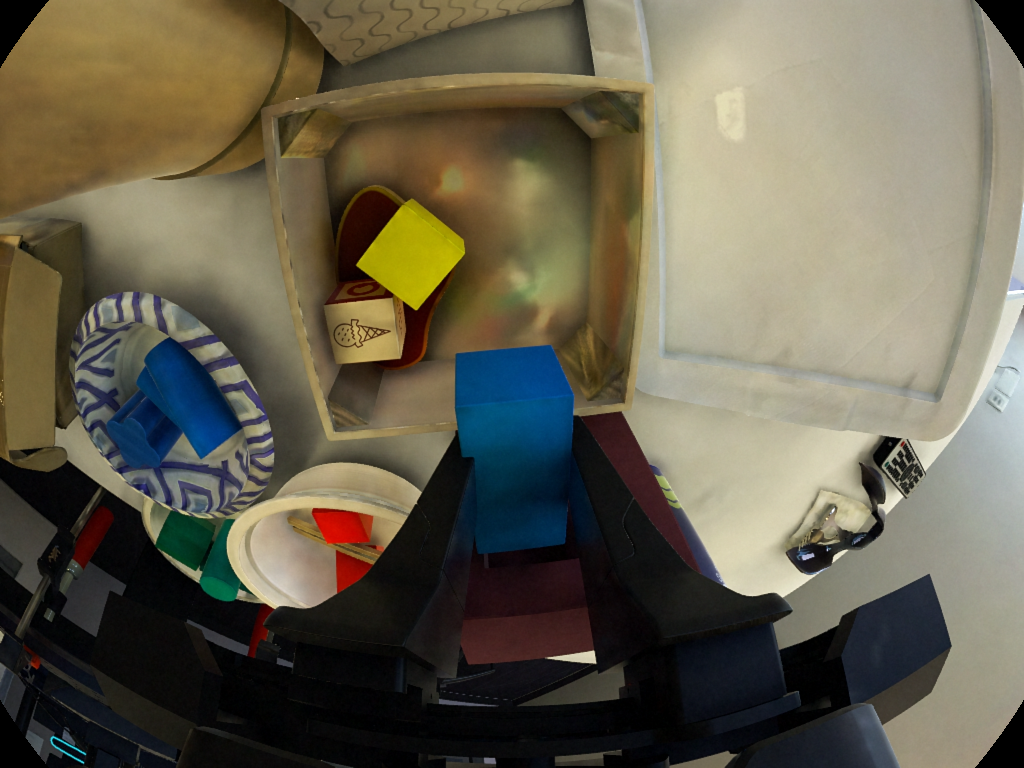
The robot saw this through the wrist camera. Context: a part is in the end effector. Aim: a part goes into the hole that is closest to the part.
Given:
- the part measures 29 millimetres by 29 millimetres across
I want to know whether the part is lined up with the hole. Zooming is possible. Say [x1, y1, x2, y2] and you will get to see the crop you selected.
[290, 260, 650, 620]
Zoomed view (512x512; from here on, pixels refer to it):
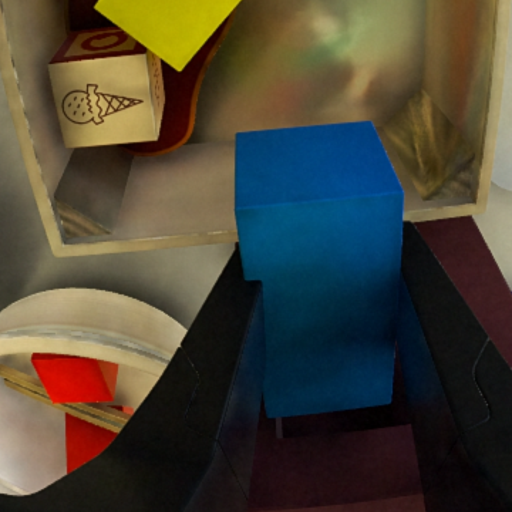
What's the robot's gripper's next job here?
Move the part 0.004 m right and 0.002 m away from the camera. Then push it straight in.
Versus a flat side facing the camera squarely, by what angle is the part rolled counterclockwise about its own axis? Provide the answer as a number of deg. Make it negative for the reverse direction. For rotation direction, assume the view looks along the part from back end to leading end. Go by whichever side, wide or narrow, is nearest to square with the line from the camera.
5
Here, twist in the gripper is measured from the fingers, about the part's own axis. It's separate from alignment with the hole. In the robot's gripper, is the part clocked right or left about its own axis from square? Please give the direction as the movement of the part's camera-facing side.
Right
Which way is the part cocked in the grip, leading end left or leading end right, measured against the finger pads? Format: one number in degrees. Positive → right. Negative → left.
1
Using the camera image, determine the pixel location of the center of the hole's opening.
(339, 379)
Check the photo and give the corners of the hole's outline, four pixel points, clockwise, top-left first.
(271, 339), (391, 327), (416, 423), (276, 438)
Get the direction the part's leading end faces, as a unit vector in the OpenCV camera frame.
[0.04, 0.86, 0.51]
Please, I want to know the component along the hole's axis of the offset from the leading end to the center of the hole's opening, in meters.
0.008
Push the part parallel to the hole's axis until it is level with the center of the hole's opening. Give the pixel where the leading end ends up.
(323, 387)
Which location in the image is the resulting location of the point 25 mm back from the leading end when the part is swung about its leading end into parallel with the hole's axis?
(318, 293)
